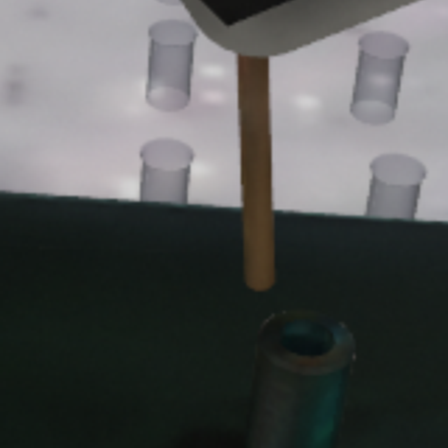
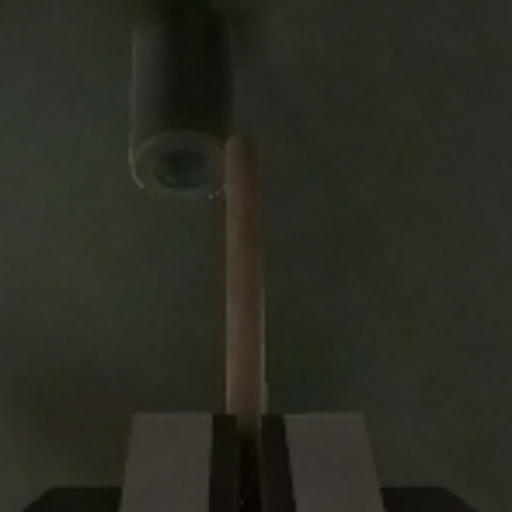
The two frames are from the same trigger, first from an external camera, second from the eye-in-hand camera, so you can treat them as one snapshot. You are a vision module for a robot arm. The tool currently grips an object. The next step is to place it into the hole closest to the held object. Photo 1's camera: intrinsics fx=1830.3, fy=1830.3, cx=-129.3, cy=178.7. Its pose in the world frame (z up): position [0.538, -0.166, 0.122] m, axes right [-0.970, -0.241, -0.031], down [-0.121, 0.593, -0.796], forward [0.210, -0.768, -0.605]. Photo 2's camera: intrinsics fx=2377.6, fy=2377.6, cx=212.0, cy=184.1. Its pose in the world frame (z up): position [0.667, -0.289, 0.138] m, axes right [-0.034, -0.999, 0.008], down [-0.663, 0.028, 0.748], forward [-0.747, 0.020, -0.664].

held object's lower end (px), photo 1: [259, 282]
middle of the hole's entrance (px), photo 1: [306, 338]
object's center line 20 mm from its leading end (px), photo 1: [253, 86]
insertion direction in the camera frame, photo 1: [0.03, 0.80, 0.60]
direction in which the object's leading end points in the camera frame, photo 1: [0.15, 0.80, 0.58]
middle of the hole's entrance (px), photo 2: [183, 170]
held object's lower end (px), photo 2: [242, 144]
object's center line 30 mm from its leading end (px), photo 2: [247, 449]
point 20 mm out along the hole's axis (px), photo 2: [183, 383]
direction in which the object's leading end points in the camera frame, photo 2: [0.00, -0.66, 0.75]
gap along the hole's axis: 1.5 mm
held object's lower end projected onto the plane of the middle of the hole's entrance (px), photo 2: [242, 129]
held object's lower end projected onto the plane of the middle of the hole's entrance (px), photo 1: [258, 295]
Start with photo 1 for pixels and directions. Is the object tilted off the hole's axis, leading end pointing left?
no
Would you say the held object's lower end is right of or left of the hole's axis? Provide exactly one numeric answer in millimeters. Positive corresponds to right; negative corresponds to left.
-4.4
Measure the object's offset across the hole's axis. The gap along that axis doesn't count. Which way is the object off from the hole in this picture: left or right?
left
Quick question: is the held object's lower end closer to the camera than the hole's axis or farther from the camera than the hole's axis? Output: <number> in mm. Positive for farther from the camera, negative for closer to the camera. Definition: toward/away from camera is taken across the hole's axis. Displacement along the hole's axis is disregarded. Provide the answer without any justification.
4.4
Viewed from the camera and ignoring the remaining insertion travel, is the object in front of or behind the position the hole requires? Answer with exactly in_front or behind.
behind
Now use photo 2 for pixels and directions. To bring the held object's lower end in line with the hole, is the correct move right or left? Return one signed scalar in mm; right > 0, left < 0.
-4.4
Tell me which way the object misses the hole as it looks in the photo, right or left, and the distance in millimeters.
Right, 4.4 millimeters
